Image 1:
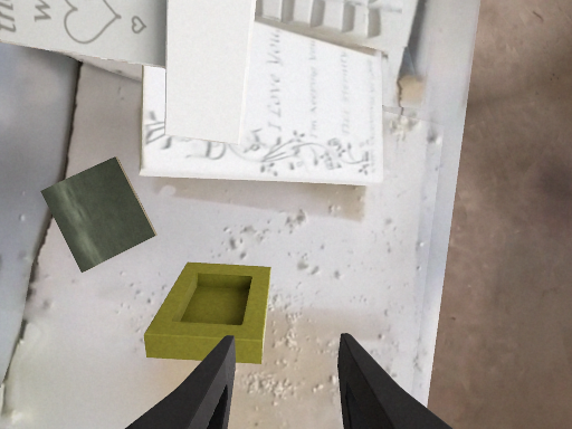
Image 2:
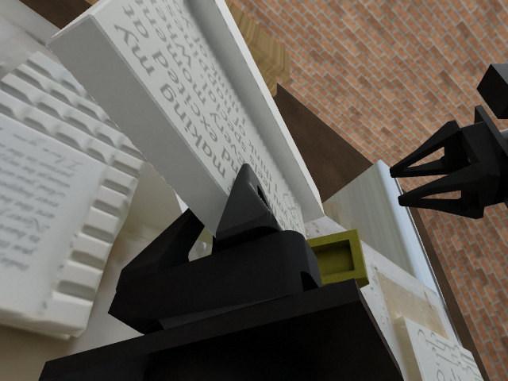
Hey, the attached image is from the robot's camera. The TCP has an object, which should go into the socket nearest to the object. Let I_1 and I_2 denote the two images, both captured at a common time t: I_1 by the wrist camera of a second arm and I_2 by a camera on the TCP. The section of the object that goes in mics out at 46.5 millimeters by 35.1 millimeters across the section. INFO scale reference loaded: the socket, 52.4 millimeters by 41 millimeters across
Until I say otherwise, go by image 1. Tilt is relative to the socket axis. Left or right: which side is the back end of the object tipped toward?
Right

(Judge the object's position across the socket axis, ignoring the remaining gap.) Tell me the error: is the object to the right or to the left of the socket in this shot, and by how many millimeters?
To the left, 2 millimeters

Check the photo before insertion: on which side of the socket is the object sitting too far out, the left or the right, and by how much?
The left, 2 mm

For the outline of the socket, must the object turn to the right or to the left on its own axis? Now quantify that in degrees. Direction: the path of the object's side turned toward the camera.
left, 6°
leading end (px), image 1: (208, 134)
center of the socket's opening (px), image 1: (216, 296)
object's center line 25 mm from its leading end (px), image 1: (211, 85)
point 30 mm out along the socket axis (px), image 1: (215, 255)
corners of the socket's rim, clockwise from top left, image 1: (196, 272), (252, 276), (242, 325), (171, 321)
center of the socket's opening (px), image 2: (329, 258)
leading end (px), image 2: (299, 211)
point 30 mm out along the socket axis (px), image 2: (322, 245)
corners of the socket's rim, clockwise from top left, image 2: (307, 247), (349, 239), (354, 270), (309, 278)
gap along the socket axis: 103 mm
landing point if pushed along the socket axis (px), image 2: (328, 260)
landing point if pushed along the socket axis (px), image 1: (213, 293)
